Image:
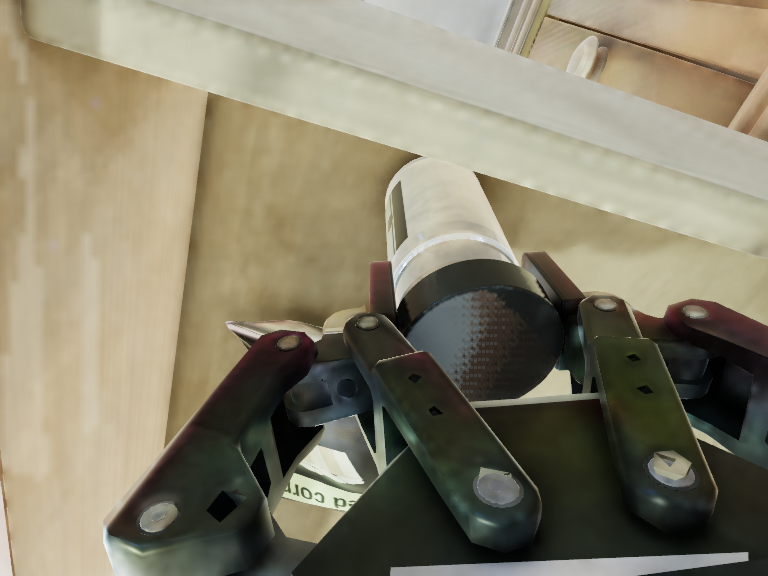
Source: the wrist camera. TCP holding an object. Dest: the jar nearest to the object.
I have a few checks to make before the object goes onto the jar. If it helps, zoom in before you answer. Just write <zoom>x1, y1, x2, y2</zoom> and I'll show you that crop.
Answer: <zoom>360, 210, 600, 450</zoom>
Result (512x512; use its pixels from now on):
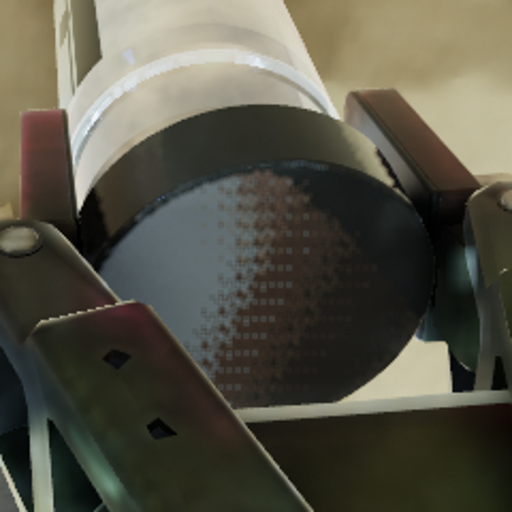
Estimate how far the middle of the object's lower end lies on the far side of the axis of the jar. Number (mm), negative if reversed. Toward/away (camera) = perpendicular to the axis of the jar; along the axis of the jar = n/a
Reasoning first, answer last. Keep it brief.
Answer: Leading end at (235, 245), jar at (218, 229)
Gap along the axis ≈ 7.7 mm
Pushed straight on, it lands at (227, 212)
Its miss has a component of 14.1 px nearer to the camera
Scale that way ≈ 5.87 px/mm
Offset = 14.1 / 5.87 = 2.4 mm
Answer: -2.4
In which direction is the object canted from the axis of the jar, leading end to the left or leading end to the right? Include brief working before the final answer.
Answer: Leading end at (235, 245)
10 mm back along its center line: (253, 296)
If it were straight, that would be at (247, 293)
The difference has a component of 5.1 px to the right
At about 8.13 px/mm, that's 5.1 / 8.13 = 0.6 mm
Its tail end leans asin(0.6 / 10) = 3° that way, so its leading end points to the left
Answer: Left
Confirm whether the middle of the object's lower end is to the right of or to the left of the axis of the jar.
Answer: Right
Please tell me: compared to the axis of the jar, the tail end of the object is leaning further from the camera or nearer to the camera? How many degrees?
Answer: 4° further
